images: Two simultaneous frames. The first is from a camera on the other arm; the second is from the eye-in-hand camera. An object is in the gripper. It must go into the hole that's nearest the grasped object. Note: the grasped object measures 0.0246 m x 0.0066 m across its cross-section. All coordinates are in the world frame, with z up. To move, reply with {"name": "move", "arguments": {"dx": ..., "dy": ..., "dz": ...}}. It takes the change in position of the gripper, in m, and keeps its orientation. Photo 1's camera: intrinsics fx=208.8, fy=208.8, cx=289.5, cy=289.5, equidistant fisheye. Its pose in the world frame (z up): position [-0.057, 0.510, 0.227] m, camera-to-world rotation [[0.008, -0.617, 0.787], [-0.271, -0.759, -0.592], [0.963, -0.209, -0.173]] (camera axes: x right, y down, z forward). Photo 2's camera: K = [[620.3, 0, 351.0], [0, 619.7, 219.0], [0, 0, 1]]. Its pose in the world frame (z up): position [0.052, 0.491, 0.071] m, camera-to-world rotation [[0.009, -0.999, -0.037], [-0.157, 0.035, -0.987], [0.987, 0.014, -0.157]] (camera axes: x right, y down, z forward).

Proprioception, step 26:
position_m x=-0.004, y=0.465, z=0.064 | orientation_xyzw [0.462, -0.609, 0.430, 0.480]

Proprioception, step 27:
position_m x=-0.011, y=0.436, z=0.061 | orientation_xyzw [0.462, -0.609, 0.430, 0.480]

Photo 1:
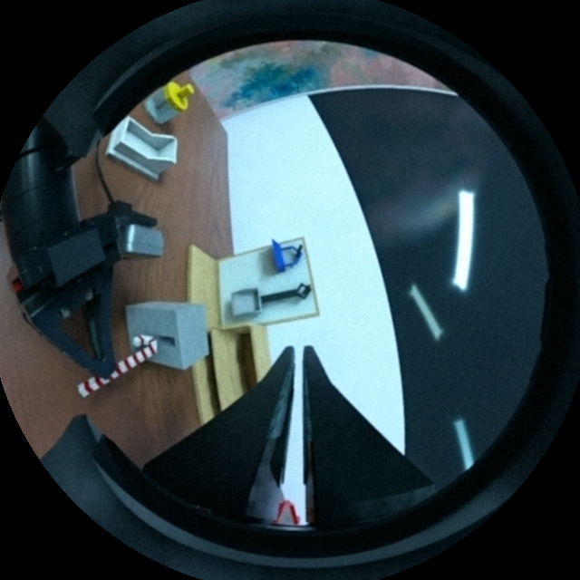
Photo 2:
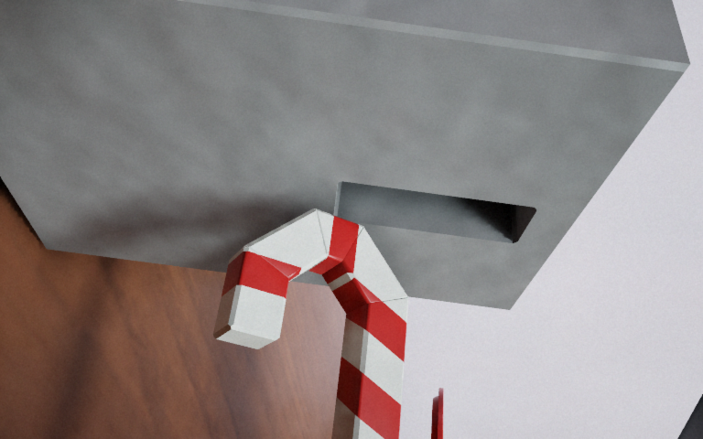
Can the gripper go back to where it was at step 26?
{"name": "move", "arguments": {"dx": 0.007, "dy": 0.029, "dz": 0.003}}

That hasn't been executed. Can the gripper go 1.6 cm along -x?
{"name": "move", "arguments": {"dx": -0.016, "dy": 0.000, "dz": 0.000}}

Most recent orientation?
[0.462, -0.609, 0.430, 0.480]

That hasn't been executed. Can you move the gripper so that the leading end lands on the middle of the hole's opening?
{"name": "move", "arguments": {"dx": 0.002, "dy": -0.003, "dz": 0.014}}
